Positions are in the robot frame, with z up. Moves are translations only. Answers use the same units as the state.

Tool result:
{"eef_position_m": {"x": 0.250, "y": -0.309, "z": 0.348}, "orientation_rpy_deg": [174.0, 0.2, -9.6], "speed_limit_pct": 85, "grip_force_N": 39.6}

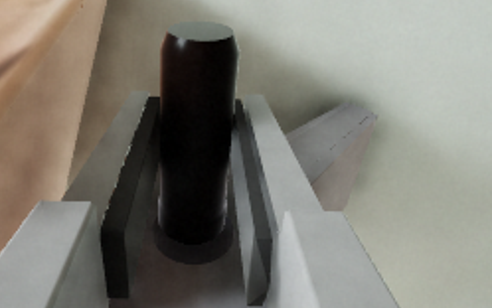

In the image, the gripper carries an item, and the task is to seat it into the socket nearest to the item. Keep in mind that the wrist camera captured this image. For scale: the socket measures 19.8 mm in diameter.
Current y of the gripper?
-0.309 m

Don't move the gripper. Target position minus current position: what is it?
{"x": 0.000, "y": 0.000, "z": 0.000}
